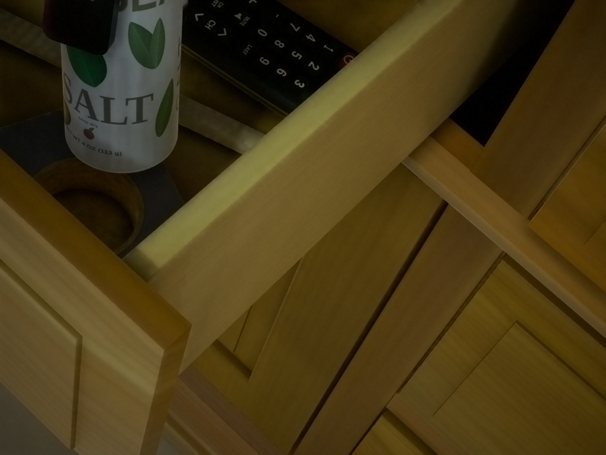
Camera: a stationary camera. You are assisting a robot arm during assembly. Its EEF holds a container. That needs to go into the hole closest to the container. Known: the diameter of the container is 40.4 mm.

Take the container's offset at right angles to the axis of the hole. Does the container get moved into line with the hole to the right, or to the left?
left
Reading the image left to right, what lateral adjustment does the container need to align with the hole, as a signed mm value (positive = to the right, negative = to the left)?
-11 mm
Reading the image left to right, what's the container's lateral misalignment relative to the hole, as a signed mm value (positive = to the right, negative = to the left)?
+11 mm
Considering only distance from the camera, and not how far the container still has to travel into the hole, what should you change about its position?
Move it closer to the camera
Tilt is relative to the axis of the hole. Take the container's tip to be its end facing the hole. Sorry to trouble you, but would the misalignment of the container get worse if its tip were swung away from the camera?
No
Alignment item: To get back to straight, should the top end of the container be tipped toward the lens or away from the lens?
The top end should be tipped 14° toward the lens.
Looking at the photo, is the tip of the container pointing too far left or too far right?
It's pointing too far right.
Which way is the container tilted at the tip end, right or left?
Right
